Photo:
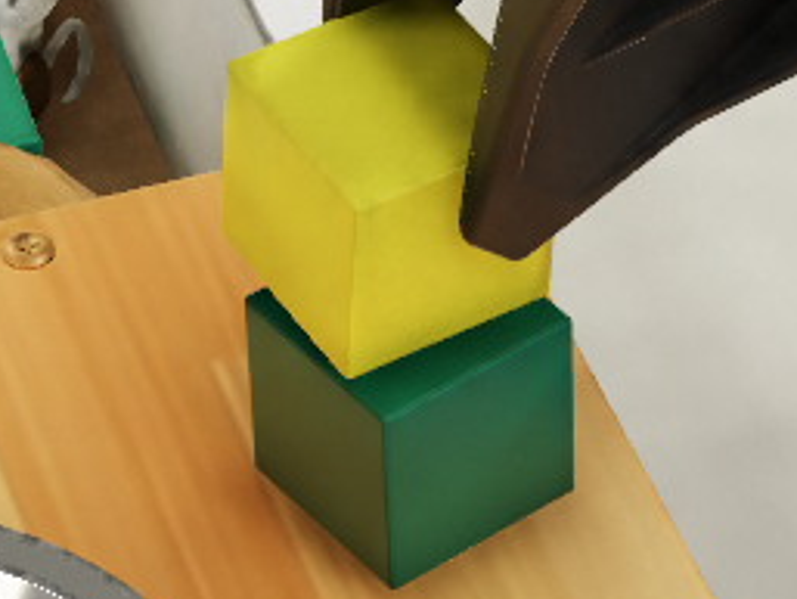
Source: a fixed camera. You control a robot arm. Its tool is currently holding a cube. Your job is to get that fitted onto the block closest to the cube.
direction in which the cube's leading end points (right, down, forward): [-0.05, 0.72, 0.69]
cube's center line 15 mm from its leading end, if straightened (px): (381, 171)
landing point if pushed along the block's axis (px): (385, 276)
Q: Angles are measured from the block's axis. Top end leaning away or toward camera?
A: toward
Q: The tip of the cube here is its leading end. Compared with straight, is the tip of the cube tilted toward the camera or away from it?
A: The tip is tilted 3° away from the camera.
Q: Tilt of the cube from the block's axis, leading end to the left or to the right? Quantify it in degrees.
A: left, 4°
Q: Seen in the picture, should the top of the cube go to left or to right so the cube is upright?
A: left
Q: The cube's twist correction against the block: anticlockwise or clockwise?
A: The twist correction is anticlockwise.
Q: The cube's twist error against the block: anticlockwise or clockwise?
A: The twist error is clockwise.
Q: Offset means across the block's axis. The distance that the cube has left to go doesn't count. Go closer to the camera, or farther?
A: Closer.
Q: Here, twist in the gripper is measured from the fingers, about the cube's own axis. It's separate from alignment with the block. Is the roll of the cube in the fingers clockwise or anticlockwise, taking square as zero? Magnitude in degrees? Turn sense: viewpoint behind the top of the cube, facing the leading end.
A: anticlockwise, 1°
